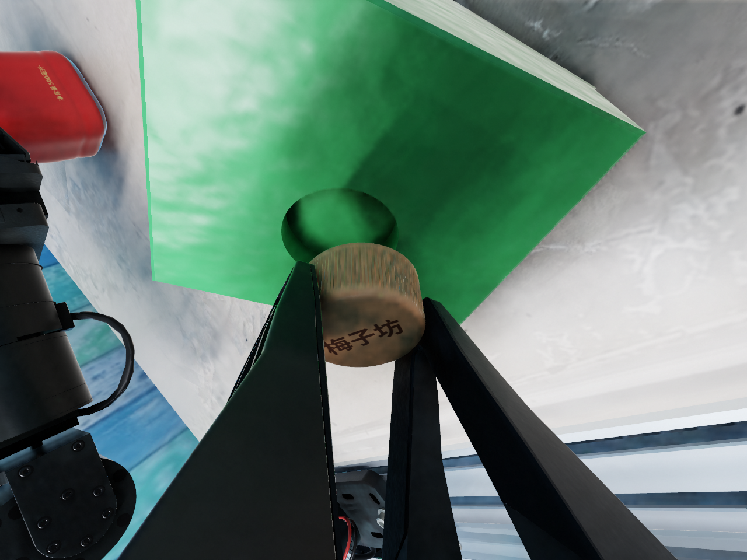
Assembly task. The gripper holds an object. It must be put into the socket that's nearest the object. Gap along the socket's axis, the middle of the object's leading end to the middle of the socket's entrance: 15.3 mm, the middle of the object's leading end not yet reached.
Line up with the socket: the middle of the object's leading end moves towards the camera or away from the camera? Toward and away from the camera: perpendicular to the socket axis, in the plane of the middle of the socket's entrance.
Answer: Towards
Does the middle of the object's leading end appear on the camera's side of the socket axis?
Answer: No
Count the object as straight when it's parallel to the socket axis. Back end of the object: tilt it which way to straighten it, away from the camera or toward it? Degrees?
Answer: Away from the camera, 2°
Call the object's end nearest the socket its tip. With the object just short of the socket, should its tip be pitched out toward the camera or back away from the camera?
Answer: Out toward the camera
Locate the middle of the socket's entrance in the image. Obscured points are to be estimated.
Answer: [340, 238]
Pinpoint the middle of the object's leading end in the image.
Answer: [360, 287]
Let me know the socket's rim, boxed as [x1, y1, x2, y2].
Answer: [281, 188, 398, 277]
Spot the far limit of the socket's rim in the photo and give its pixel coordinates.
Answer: [340, 278]
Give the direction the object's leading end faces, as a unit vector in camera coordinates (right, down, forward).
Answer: [-0.05, -0.71, 0.70]
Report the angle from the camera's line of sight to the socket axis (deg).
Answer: 41
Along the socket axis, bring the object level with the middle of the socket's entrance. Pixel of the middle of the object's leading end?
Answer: [359, 247]
